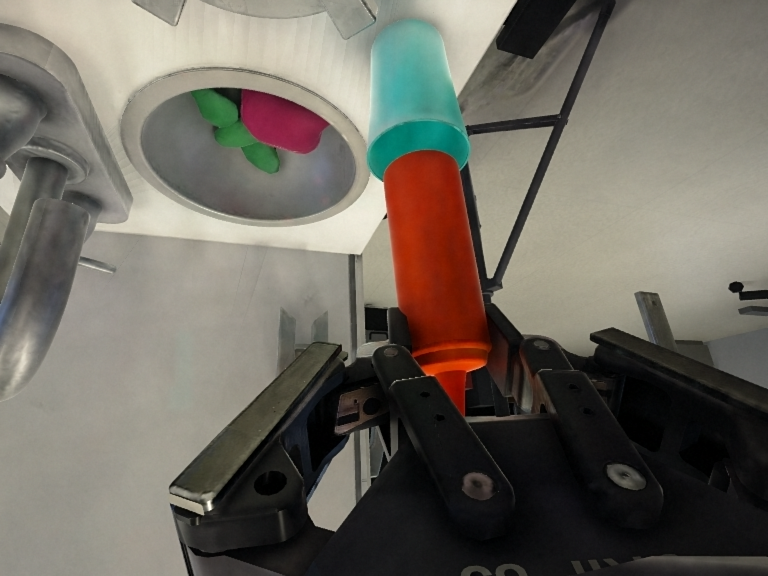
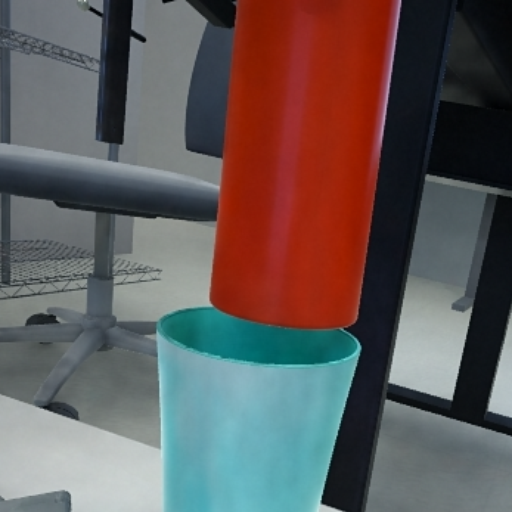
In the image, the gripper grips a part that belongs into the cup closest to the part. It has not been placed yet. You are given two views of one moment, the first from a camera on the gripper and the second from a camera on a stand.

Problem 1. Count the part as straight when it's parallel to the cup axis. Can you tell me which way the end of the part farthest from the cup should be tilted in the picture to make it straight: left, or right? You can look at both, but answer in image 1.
Left

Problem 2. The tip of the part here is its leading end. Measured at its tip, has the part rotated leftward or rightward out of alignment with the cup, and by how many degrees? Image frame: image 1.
Leftward, 2°

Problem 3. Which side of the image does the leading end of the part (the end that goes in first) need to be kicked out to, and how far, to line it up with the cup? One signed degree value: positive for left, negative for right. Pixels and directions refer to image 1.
-2°

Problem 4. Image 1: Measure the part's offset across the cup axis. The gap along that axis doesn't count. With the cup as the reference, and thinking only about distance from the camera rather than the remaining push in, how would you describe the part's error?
Further from the camera than the target

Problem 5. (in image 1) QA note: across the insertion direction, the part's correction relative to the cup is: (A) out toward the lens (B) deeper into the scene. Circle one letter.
A

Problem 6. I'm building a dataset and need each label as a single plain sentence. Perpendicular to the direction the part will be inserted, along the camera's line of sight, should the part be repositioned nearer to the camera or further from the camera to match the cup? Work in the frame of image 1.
It should be repositioned nearer to the camera.
